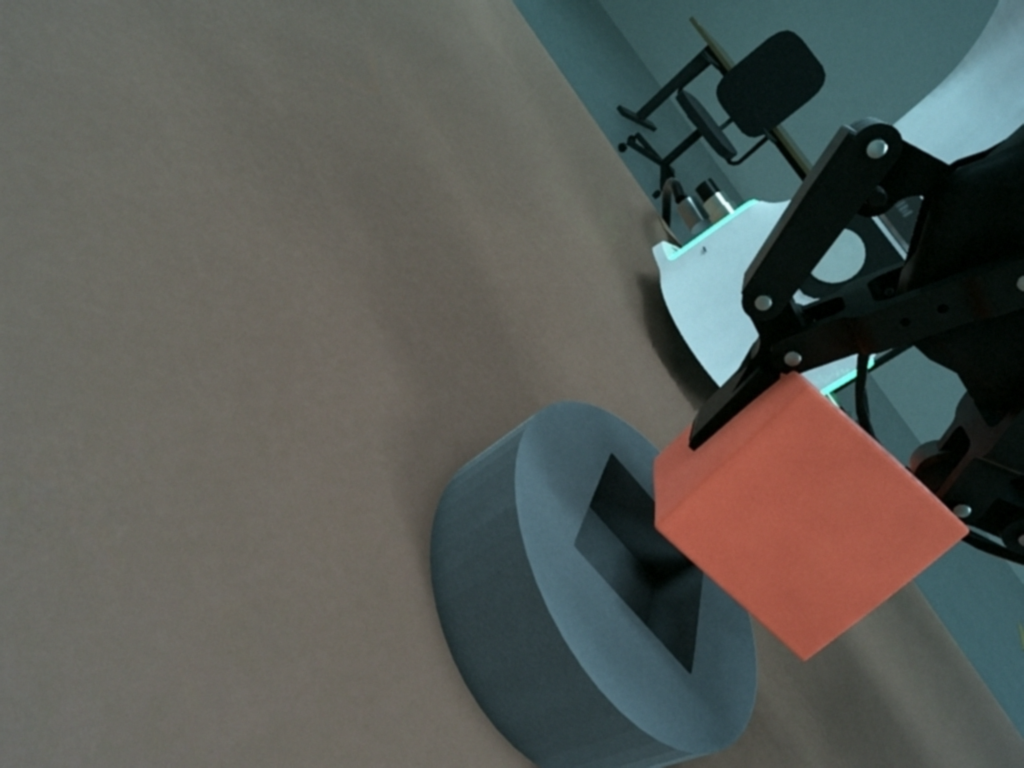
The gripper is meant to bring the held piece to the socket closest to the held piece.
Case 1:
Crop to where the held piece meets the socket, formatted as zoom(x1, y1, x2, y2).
zoom(330, 188, 910, 768)
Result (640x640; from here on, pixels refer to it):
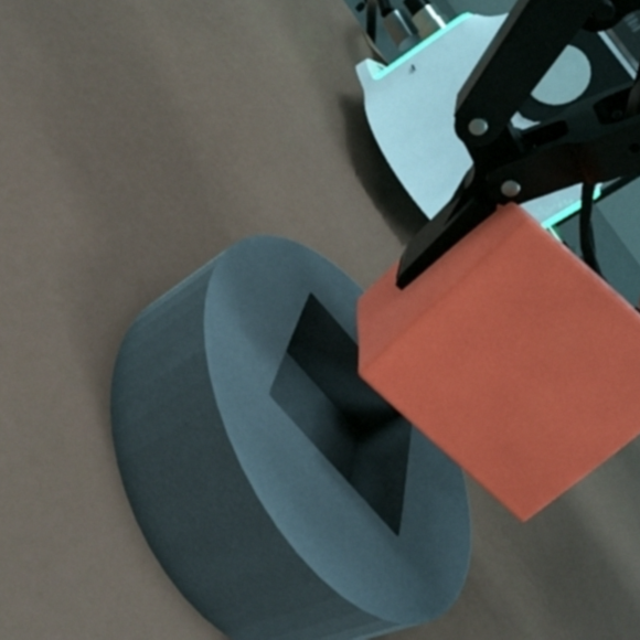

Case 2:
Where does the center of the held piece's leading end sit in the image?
(429, 397)

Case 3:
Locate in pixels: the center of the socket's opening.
(350, 403)

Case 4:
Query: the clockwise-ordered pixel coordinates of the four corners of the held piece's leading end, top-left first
(355, 299), (485, 415), (523, 524), (356, 374)

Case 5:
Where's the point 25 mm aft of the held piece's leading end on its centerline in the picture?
(490, 344)

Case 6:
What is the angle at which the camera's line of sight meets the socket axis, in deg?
61

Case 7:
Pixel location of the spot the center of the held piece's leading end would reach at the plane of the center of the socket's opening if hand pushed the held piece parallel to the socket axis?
(358, 431)

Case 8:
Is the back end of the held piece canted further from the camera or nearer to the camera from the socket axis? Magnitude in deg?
9 degrees further

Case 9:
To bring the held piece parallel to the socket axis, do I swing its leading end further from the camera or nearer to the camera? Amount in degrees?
9 degrees further

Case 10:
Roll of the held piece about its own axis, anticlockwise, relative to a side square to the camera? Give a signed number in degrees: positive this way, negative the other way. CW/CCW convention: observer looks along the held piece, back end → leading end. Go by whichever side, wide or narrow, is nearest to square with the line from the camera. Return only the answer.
23

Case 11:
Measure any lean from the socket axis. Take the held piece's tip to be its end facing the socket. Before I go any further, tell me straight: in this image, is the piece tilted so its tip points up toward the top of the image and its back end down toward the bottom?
No

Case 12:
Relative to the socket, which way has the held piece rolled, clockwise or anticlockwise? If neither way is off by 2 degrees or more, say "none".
Clockwise

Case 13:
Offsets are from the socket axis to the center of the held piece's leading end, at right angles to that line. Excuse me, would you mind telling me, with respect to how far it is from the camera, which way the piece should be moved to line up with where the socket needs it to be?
Farther from the camera

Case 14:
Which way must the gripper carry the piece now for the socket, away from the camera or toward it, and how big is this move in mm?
Away from the camera, 3.8 mm.
